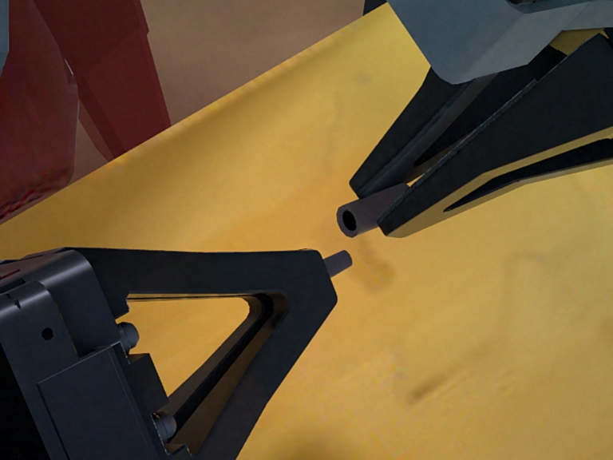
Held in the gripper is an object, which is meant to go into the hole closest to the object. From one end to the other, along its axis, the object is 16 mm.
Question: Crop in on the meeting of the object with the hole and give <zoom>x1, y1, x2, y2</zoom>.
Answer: <zoom>280, 170, 410, 300</zoom>
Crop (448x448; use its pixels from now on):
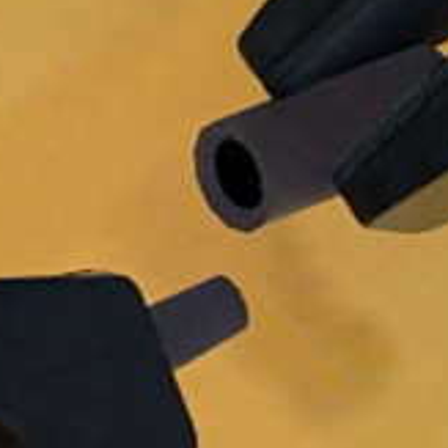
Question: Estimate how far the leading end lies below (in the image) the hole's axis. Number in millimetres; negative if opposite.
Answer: 8
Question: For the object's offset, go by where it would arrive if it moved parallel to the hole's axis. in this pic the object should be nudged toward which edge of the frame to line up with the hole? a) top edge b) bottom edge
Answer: a
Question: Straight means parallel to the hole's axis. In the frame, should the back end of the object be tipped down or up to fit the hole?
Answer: up
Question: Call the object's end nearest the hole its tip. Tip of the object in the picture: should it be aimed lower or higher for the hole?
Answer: lower
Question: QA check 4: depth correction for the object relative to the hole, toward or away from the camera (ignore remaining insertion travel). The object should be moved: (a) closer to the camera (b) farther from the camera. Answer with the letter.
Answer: a
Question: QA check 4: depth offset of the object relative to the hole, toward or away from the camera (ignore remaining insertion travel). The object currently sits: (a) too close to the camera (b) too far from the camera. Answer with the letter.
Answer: b
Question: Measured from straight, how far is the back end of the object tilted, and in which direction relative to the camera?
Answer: 5°, away from the camera
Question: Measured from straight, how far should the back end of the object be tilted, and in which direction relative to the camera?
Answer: 5°, toward the camera
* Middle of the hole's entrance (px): [233, 176]
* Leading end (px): [229, 303]
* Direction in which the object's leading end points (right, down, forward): [0.78, -0.39, 0.48]
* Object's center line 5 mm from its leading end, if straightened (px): [176, 324]
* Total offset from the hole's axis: 9 mm
